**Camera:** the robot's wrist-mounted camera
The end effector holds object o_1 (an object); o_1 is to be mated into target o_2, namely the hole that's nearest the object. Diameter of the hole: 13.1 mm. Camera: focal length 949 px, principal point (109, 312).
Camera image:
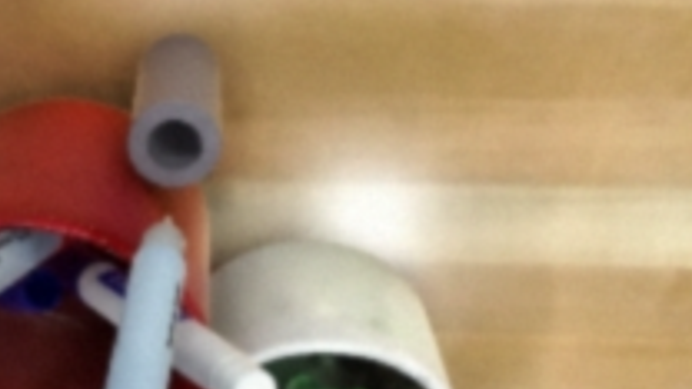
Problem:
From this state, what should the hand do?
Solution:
Swing the object's tail end 4 degrees right and 9 degrees toward the camera, pivoting on its leading end. Then guide it straight in.
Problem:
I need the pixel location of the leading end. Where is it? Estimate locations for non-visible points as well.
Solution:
(168, 218)
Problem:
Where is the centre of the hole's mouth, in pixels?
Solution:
(174, 145)
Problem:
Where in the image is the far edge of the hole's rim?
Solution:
(172, 170)
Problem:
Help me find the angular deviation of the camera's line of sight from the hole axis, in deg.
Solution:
25
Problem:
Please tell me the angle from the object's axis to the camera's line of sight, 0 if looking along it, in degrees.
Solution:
39
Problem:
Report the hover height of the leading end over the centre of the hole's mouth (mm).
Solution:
35
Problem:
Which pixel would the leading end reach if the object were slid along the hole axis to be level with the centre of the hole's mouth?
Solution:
(173, 145)
